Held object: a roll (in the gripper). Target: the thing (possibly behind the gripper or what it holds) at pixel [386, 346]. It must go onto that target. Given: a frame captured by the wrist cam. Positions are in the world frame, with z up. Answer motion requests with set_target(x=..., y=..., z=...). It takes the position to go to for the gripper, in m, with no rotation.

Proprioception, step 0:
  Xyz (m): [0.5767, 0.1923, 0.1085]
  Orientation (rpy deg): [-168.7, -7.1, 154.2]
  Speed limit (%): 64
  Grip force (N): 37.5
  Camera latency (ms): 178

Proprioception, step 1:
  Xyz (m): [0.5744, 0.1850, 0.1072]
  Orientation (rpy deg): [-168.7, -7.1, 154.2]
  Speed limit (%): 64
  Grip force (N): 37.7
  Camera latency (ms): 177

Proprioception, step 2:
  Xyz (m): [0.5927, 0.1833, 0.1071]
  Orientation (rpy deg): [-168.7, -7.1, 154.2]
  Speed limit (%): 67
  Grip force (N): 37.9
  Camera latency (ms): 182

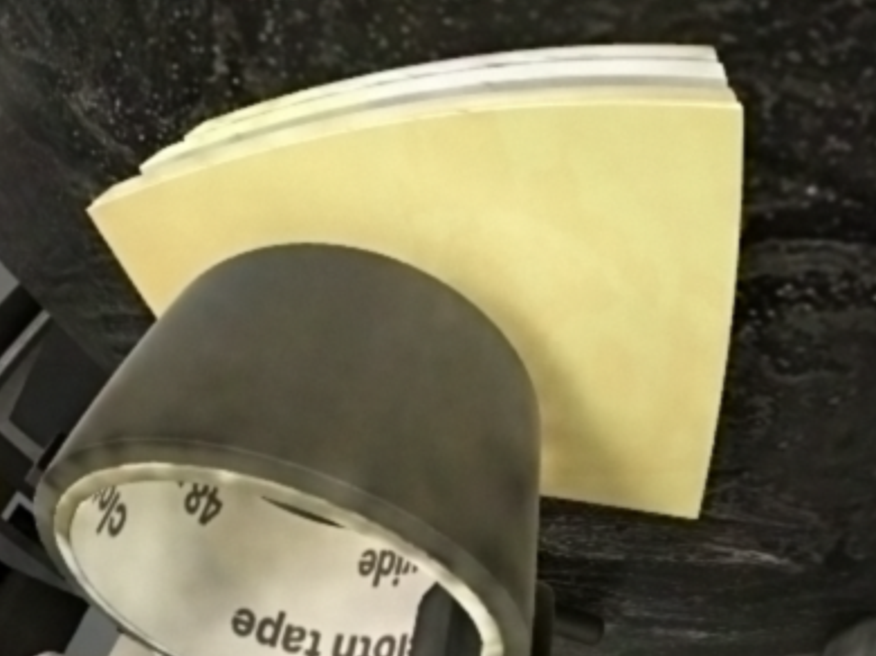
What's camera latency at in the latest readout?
182 ms
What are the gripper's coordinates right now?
[0.5927, 0.1833, 0.1071]
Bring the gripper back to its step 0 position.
set_target(x=0.5767, y=0.1923, z=0.1085)
